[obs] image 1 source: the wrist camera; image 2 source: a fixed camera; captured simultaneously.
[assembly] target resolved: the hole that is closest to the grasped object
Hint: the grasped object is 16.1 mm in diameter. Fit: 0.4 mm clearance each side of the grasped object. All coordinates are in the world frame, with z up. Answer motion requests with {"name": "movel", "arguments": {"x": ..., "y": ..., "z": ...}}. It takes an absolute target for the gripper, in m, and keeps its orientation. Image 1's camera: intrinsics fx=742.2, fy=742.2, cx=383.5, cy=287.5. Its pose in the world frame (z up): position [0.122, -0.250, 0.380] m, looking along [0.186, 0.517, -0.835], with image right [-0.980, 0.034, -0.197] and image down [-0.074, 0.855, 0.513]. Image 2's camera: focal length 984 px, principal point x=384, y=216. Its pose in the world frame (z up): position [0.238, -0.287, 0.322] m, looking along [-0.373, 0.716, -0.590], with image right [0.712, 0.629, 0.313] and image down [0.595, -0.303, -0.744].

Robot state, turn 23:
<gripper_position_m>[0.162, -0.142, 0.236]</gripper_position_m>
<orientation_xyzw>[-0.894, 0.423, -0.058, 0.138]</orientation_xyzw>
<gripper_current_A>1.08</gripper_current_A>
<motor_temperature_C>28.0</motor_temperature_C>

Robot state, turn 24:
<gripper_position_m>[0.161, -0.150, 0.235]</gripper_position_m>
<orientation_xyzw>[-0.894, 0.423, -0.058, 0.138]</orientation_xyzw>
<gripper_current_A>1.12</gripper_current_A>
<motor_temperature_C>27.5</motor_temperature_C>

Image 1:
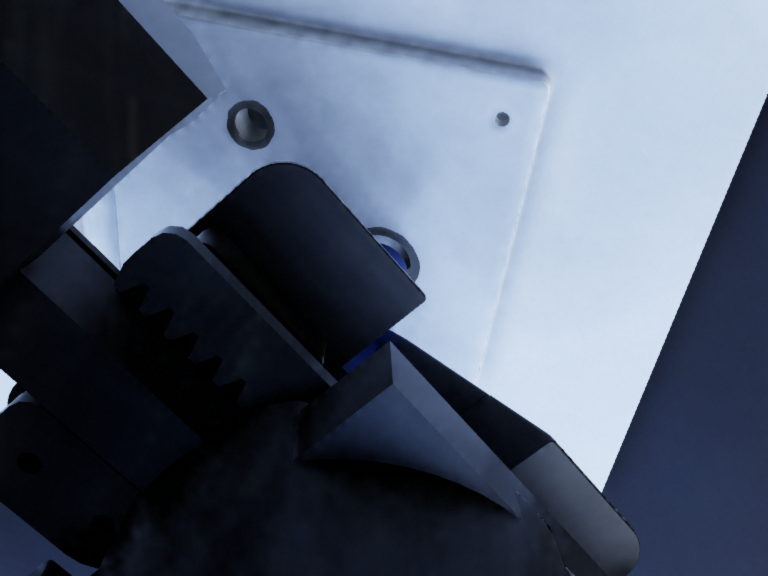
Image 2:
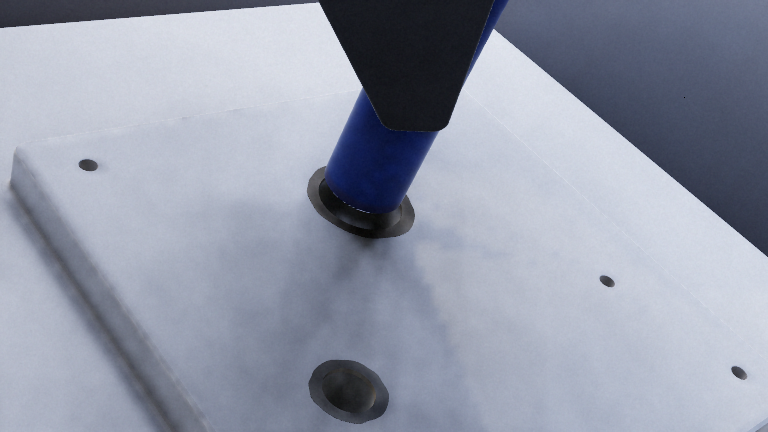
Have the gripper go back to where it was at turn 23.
{"name": "movel", "arguments": {"x": 0.162, "y": -0.142, "z": 0.236}}
